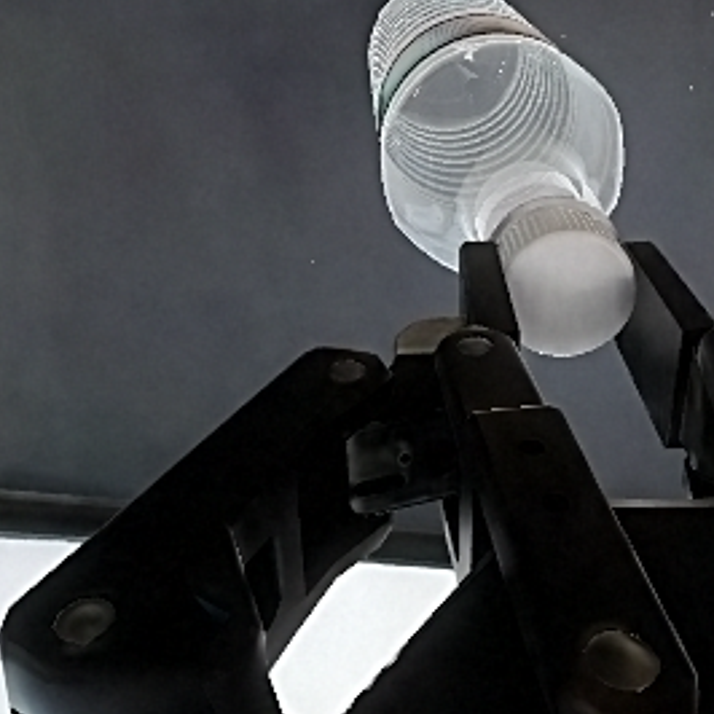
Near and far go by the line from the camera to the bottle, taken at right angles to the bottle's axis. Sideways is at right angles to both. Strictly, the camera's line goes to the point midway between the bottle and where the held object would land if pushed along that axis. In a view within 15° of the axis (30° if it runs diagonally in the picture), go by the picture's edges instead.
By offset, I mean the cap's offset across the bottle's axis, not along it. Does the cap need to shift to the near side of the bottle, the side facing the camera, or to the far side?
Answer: near

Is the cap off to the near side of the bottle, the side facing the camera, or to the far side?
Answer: far
